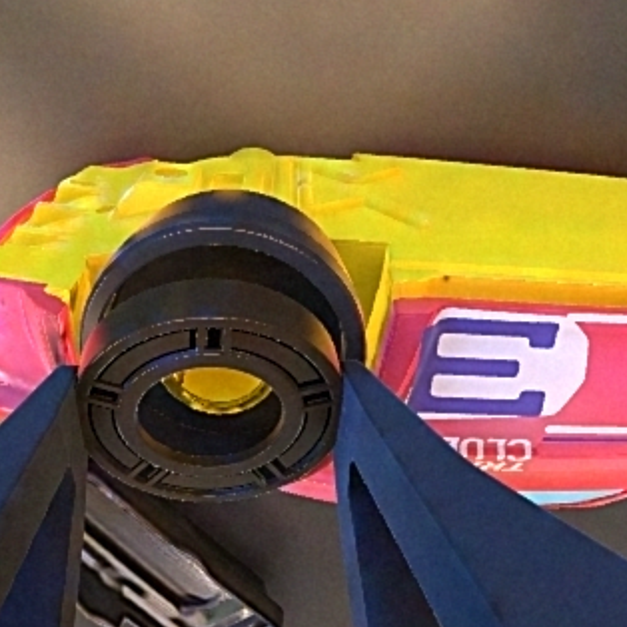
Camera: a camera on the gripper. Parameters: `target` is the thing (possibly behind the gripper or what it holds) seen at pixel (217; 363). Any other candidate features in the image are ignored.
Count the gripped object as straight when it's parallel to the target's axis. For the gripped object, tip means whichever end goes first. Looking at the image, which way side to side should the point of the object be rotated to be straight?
Right

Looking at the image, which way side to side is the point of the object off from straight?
Left

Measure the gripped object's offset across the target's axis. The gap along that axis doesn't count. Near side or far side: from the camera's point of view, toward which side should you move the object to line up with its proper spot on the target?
Far side

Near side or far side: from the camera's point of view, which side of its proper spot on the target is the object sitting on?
Near side

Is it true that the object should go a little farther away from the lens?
Yes

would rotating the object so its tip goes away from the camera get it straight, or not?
yes

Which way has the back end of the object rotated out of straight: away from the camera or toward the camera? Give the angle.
Away from the camera, 12°

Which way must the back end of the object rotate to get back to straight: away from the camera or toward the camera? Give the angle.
Toward the camera, 12°

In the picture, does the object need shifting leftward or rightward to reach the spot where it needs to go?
It needs shifting rightward.

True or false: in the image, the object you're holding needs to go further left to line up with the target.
False
